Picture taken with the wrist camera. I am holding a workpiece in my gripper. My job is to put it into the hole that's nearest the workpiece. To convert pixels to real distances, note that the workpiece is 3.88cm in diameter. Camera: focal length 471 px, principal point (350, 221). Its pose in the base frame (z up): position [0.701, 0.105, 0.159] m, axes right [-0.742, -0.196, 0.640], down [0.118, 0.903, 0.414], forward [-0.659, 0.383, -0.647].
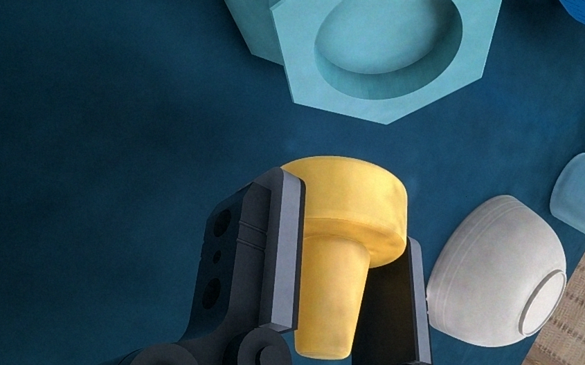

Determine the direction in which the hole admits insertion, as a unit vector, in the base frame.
[-0.32, -0.60, -0.74]
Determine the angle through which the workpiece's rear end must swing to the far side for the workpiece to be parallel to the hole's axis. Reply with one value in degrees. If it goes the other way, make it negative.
-1
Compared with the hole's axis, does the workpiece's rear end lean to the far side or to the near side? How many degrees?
Far side, 1°
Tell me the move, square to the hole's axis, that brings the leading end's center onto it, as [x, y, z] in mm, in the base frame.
[-5.1, -18.3, 17.1]
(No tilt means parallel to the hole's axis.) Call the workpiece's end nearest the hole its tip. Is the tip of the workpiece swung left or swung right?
It's swung right.
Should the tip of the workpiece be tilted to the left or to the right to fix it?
The tip should be tilted to the left.
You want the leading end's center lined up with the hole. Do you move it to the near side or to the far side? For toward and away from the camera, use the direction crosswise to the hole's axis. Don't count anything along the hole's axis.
Near side
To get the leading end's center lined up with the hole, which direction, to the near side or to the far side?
Near side
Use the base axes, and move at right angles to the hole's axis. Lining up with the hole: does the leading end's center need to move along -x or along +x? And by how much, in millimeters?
-x, 5.1 mm
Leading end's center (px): (337, 190)
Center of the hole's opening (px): (388, 48)
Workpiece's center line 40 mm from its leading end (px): (324, 334)
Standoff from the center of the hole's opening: 34.1 mm
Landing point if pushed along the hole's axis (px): (325, 97)
